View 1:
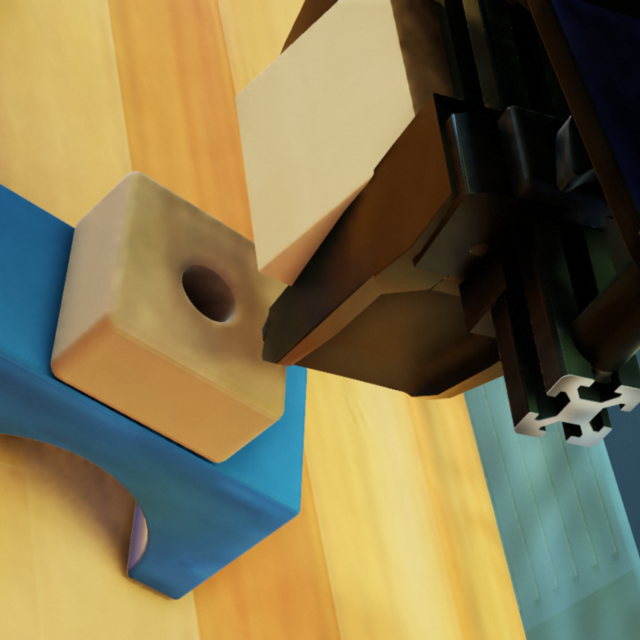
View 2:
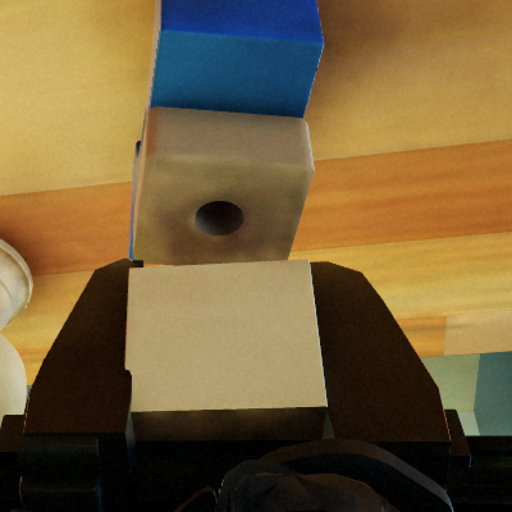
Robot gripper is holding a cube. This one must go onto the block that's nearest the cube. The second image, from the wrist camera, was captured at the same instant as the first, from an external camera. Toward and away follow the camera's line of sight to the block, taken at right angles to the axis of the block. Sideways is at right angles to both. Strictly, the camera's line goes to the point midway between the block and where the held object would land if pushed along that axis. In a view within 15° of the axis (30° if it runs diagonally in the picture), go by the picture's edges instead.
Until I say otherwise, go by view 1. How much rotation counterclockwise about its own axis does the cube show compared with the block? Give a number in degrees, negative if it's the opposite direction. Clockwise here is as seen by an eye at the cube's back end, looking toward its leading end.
11
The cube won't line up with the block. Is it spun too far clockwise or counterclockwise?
It's spun 11° too far counterclockwise.
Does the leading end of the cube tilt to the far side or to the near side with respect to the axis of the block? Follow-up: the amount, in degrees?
0°
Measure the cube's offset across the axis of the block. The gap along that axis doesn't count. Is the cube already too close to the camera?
No
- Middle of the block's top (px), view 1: (208, 289)
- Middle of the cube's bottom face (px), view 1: (330, 220)
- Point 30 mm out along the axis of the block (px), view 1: (355, 165)
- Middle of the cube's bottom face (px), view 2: (222, 318)
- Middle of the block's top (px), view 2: (219, 218)
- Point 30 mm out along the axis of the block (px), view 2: (224, 347)
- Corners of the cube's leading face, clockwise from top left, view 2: (128, 267), (309, 258), (307, 364), (146, 369)
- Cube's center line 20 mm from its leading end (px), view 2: (225, 414)
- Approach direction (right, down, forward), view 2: [0.07, -0.72, 0.69]
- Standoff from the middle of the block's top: 20.3 mm
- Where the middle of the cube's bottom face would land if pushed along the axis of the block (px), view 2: (218, 235)
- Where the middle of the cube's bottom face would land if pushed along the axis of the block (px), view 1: (233, 301)
